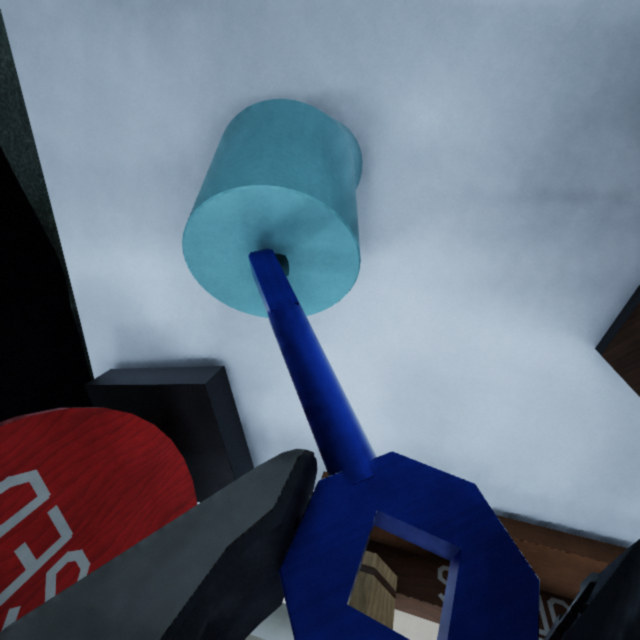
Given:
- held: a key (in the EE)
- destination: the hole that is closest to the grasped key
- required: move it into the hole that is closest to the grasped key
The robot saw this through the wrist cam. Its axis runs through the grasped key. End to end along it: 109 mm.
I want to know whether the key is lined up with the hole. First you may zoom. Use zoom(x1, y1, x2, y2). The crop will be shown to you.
zoom(160, 190, 320, 350)
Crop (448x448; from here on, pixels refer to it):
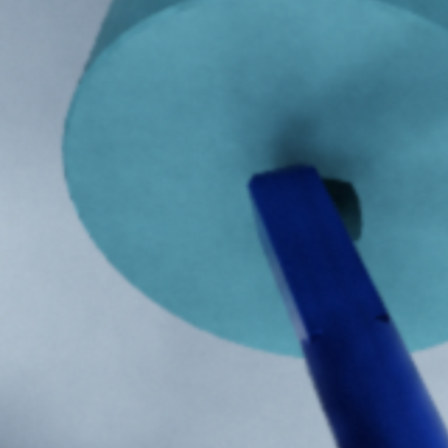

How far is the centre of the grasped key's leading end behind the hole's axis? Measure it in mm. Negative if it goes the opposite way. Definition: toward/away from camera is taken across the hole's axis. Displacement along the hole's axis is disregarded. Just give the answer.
-4.9

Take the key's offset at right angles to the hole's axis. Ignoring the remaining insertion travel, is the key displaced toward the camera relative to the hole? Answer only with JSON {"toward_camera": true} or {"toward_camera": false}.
{"toward_camera": true}

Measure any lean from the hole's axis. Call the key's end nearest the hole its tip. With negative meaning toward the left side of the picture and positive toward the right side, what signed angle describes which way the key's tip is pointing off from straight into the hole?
-19°

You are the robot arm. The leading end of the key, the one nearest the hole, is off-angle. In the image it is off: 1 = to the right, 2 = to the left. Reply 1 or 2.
2

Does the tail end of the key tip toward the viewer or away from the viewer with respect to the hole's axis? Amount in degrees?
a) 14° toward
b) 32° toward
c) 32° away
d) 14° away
a

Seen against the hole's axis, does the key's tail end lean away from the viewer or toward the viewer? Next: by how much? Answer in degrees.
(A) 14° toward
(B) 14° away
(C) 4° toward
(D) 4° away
A

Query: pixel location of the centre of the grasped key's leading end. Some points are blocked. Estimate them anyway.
[281, 190]

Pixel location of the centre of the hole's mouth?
[315, 212]

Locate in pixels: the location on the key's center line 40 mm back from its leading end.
[385, 425]

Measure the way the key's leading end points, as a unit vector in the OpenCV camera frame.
[-0.35, -0.64, 0.68]

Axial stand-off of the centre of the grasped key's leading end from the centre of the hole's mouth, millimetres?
2.4 mm

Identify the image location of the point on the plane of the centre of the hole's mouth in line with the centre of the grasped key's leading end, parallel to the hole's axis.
[283, 176]
